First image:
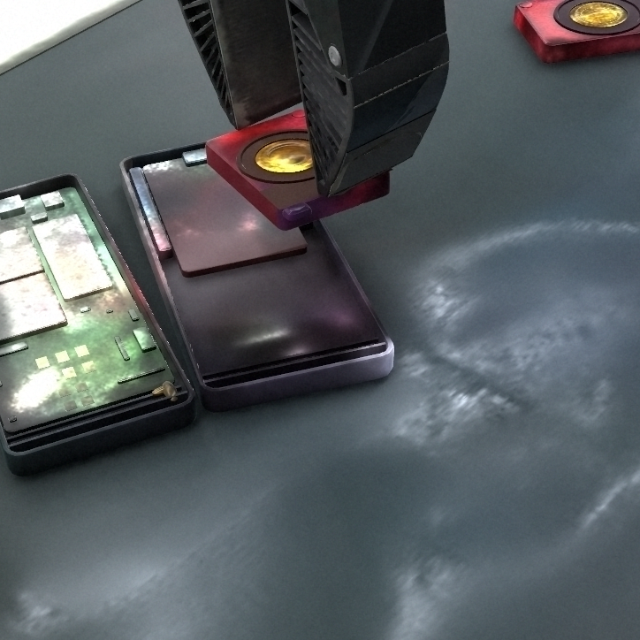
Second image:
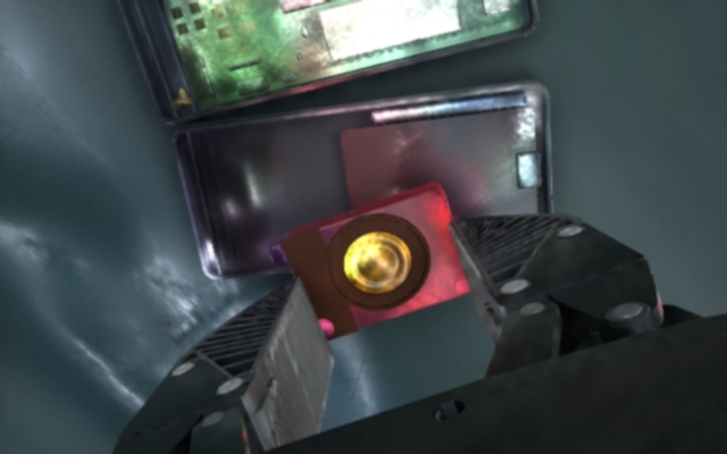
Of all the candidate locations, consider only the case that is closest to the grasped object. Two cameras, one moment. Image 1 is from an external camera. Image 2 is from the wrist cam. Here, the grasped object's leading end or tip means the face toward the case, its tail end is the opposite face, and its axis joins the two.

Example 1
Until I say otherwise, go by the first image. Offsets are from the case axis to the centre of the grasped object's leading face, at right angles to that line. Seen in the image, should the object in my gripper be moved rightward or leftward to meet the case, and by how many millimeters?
Leftward, 15.2 mm
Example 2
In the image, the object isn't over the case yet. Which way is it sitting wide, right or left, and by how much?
Right, 15.2 mm
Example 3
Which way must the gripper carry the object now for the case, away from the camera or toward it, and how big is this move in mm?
Toward the camera, 7.4 mm.
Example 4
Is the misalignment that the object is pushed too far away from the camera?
Yes
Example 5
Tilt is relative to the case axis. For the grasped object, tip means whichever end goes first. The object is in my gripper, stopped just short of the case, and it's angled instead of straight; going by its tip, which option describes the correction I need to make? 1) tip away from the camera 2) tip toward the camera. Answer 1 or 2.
1
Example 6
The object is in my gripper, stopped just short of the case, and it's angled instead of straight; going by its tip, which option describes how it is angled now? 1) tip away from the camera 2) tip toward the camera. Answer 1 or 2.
2
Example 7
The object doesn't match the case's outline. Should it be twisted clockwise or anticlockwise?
clockwise
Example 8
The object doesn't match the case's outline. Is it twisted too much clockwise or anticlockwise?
anticlockwise
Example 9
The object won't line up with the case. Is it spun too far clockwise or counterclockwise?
It's spun 12° too far counterclockwise.
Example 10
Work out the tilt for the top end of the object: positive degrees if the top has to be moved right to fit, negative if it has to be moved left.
+3°
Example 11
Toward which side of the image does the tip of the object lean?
Right
